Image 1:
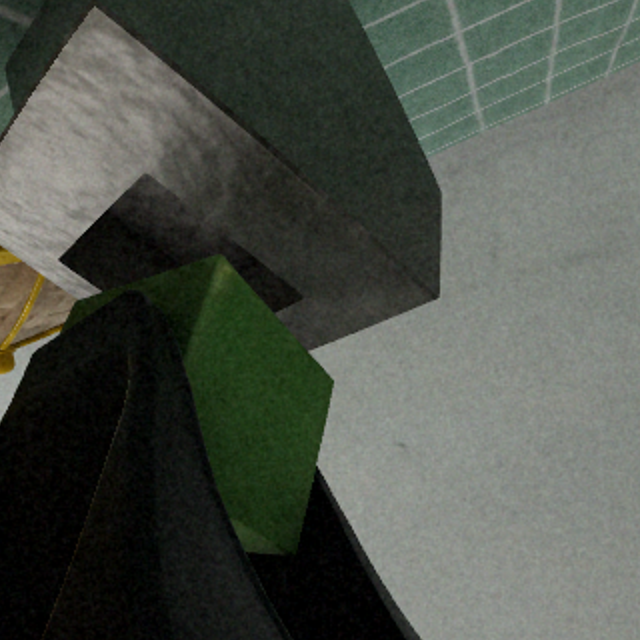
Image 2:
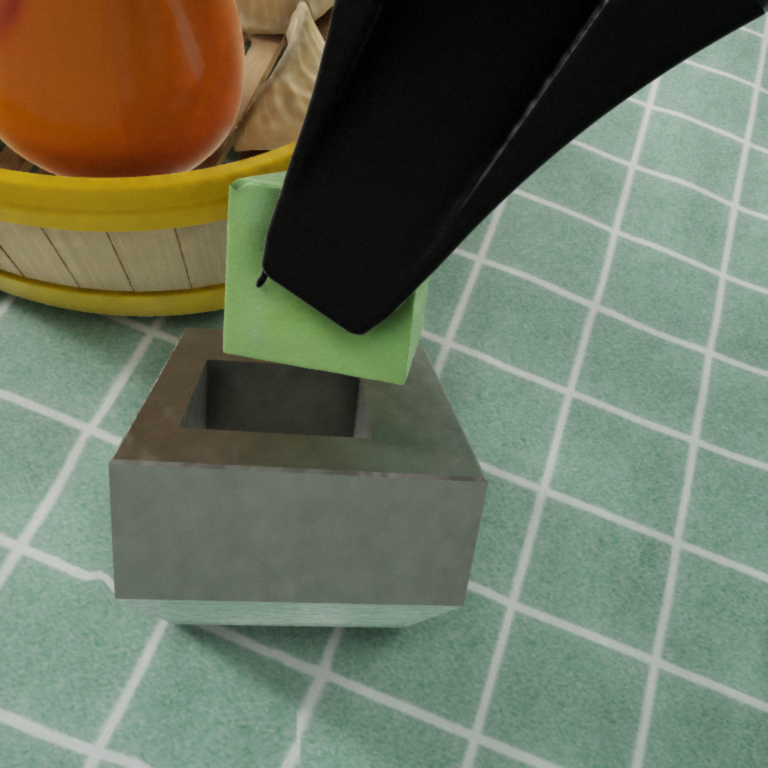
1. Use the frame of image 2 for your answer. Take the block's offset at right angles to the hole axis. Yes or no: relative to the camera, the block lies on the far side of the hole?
No
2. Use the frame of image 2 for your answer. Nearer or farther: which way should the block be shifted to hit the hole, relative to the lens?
Farther
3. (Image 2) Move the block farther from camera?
Yes
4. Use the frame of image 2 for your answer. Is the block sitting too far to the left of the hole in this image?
No
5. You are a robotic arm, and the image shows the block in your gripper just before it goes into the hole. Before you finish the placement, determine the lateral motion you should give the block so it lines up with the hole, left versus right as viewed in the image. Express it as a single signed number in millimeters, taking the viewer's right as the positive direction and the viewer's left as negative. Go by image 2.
-10 mm
